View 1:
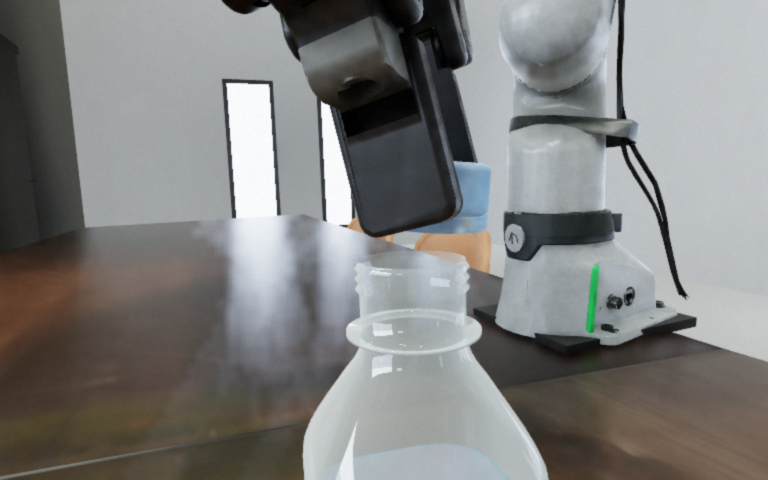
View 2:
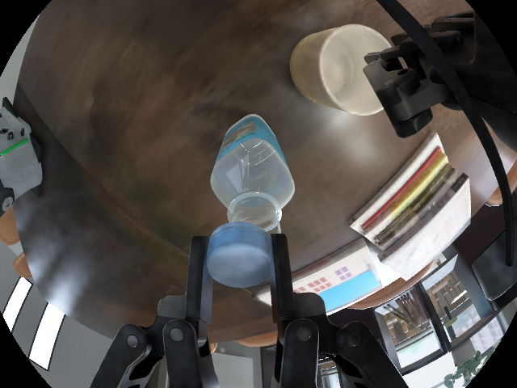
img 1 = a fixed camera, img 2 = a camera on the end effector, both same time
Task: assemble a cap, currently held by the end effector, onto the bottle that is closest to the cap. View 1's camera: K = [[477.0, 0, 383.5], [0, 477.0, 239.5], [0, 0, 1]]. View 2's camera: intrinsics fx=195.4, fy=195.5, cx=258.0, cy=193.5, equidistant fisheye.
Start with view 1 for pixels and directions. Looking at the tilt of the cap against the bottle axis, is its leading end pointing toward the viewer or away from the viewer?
away
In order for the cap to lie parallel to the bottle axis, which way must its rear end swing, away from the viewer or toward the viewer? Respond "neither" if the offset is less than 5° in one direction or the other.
neither
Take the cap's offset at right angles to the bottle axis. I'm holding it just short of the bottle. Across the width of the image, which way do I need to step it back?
To the left.
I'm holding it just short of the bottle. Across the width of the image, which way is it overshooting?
To the right.
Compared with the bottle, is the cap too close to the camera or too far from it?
Too far
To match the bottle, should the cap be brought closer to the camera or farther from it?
Closer
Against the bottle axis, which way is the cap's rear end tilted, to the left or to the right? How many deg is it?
right, 6°
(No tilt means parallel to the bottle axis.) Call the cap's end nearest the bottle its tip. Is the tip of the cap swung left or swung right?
It's swung left.
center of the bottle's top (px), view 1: (411, 261)
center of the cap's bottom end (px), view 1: (423, 224)
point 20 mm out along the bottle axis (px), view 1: (409, 175)
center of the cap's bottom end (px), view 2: (240, 245)
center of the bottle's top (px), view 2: (255, 234)
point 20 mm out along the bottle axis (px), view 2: (257, 266)
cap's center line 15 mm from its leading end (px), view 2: (239, 268)
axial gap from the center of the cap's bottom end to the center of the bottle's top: 8 mm
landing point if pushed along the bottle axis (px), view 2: (240, 234)
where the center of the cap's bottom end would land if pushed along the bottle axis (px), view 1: (423, 256)
